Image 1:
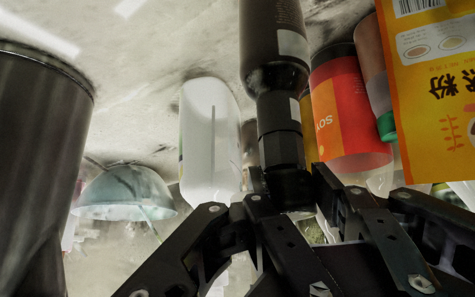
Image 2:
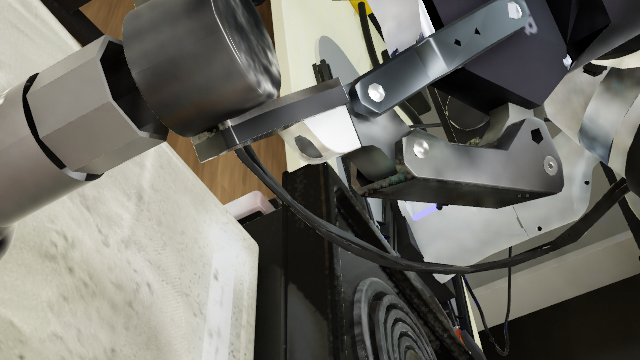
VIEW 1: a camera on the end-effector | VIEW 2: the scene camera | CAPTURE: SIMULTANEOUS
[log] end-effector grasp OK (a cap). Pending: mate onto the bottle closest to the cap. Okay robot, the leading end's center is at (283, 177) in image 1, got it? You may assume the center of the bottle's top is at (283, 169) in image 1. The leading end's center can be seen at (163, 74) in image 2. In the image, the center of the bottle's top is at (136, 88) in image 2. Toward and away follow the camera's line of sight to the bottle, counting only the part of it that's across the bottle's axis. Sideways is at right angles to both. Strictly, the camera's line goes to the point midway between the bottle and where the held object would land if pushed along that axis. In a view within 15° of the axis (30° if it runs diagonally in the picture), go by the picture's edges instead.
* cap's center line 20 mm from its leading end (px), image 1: (288, 210)
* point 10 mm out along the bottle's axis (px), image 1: (284, 185)
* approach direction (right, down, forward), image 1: [-0.04, -0.93, 0.37]
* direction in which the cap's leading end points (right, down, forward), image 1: [-0.08, -0.91, 0.40]
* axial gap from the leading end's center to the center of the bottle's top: 6 mm
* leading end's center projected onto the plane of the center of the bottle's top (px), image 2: (142, 85)
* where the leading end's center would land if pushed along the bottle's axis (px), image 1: (282, 168)

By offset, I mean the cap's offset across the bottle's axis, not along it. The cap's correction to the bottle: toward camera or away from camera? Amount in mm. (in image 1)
Away from camera, 4 mm.

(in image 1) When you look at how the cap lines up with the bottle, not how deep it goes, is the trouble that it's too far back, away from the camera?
No

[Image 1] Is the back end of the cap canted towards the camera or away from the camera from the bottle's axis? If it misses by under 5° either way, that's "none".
none

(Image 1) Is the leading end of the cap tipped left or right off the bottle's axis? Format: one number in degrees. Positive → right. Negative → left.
-3

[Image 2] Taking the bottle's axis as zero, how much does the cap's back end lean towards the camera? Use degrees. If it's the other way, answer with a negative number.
-1

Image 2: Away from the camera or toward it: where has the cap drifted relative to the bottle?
Away from it

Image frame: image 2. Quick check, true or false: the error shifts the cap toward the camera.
False
